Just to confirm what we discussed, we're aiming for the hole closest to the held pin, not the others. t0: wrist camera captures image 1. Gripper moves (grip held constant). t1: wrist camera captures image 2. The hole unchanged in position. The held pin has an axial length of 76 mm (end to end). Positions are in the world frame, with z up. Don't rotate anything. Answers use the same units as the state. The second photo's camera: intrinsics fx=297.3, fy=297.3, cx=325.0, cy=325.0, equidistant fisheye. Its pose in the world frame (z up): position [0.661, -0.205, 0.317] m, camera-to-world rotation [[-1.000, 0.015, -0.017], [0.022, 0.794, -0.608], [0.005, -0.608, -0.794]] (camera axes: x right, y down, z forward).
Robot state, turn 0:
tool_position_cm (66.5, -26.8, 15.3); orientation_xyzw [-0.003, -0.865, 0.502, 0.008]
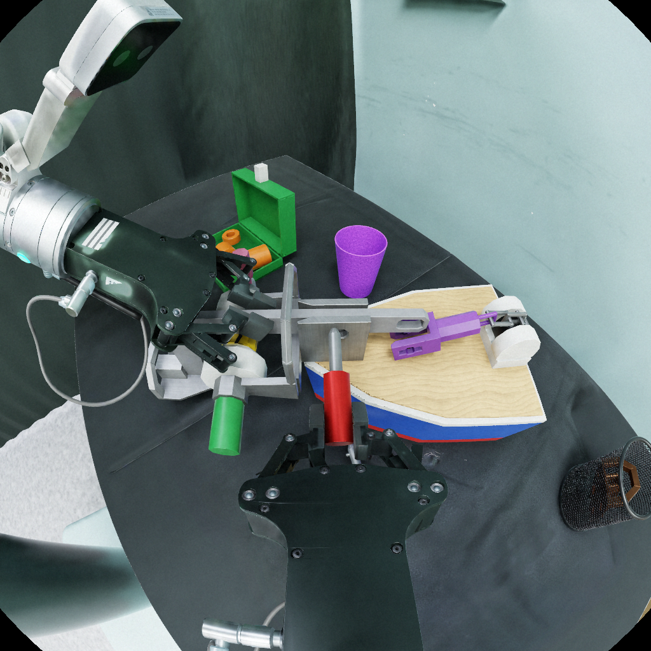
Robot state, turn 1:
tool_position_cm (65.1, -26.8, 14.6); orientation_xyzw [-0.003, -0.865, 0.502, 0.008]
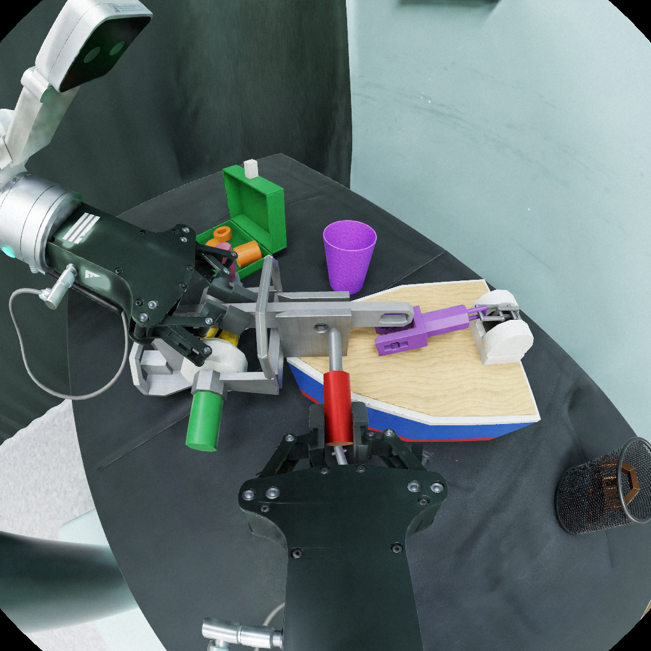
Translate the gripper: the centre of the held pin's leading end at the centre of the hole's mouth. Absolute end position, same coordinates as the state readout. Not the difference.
(66.0, -27.1, 14.3)
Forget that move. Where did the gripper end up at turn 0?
(66.5, -26.8, 15.3)
